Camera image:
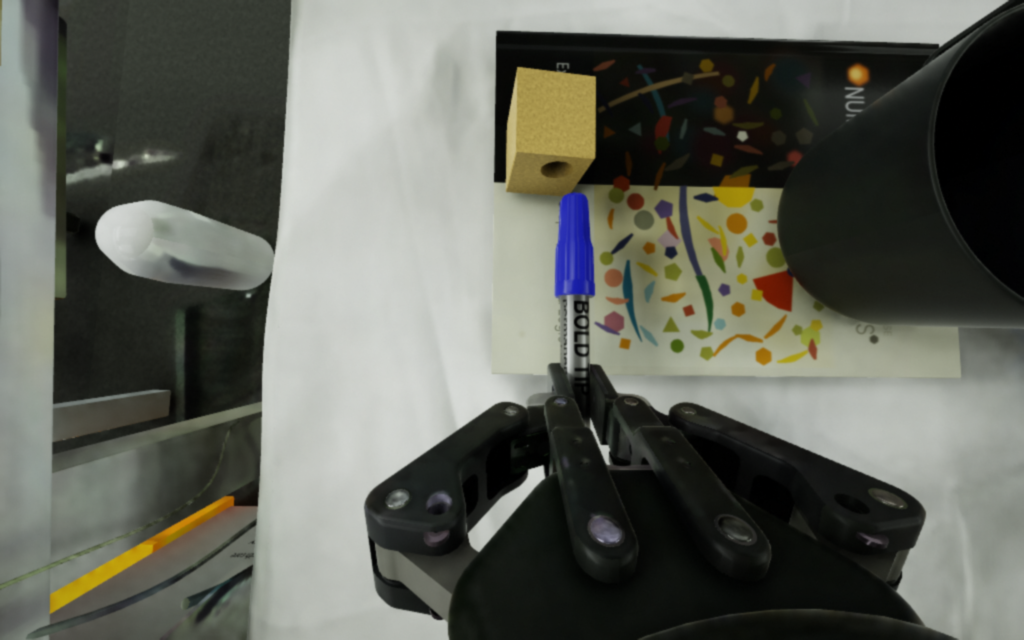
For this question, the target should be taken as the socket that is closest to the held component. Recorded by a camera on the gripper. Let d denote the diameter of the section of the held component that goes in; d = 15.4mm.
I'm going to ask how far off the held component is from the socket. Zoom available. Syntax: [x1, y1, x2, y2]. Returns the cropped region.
[490, 130, 670, 310]
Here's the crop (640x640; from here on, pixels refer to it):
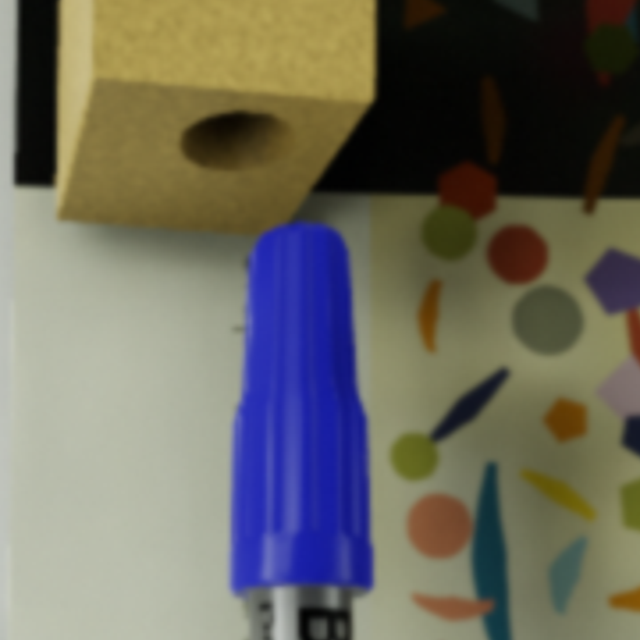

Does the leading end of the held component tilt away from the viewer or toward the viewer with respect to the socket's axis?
away

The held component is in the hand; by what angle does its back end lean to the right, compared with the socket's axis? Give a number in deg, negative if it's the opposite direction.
1
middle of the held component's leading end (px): (298, 241)
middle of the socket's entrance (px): (237, 142)
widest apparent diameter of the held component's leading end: 97 px
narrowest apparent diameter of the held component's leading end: 42 px
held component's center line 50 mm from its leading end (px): (300, 593)
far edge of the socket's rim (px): (238, 171)
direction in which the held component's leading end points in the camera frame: [0.01, -1.00, 0.09]
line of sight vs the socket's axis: 63°

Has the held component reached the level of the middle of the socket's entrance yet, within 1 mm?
no
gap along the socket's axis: 15 mm
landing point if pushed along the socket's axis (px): (299, 137)
